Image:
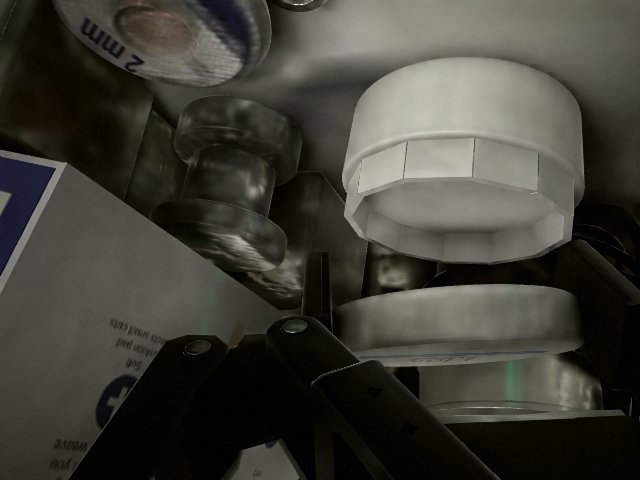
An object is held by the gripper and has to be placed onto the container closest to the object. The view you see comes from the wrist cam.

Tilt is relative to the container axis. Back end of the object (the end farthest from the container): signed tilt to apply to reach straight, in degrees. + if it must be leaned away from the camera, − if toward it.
-6°

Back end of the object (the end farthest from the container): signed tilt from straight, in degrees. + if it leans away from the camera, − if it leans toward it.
6°

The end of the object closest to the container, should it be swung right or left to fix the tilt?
It should be swung right.

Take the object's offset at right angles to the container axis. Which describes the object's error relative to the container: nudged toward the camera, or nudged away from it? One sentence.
It's nudged away from the camera.

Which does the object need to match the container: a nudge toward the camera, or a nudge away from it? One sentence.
It needs a nudge toward the camera.
